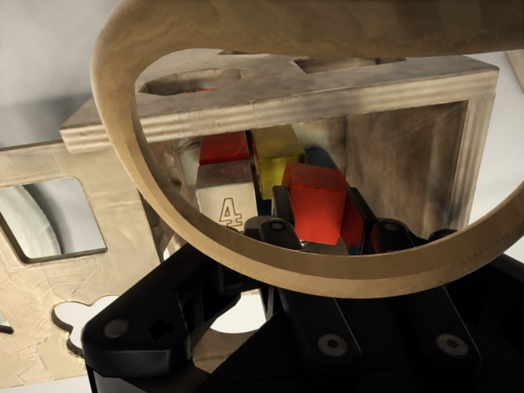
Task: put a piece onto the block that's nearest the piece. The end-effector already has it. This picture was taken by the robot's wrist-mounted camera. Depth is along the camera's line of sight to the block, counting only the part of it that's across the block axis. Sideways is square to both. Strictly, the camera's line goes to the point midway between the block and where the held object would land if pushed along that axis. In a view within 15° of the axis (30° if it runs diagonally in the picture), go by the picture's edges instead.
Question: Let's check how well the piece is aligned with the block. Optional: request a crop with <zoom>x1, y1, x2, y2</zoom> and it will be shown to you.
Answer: <zoom>230, 110, 360, 240</zoom>
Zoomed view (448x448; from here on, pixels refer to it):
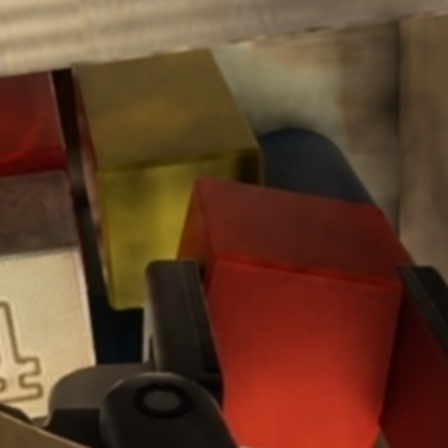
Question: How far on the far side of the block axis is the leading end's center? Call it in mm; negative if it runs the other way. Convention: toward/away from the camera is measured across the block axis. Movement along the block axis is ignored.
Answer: -2.4
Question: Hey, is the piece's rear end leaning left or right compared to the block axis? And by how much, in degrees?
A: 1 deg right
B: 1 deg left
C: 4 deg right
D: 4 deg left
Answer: D
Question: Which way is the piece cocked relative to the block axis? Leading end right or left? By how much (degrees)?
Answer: 4 deg right
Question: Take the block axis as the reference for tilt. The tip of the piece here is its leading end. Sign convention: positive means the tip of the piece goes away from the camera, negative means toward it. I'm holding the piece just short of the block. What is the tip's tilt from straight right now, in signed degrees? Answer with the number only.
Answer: 4
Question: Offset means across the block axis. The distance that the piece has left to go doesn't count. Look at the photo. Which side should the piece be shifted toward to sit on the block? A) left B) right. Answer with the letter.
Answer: A
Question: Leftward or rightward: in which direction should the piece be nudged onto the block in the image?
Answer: Leftward
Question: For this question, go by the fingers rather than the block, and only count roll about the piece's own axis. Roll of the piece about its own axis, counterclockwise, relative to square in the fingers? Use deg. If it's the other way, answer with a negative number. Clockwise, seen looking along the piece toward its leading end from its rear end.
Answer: -9
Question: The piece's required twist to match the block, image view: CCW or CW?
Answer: CCW
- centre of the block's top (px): (185, 233)
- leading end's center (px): (266, 275)
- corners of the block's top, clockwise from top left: (95, 168), (264, 147), (269, 294), (110, 314)
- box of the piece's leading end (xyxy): [155, 173, 384, 369]
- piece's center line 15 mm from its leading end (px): (279, 323)
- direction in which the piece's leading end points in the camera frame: [-0.02, -0.46, 0.89]
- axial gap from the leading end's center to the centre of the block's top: 25.5 mm
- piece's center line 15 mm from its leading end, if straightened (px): (288, 327)
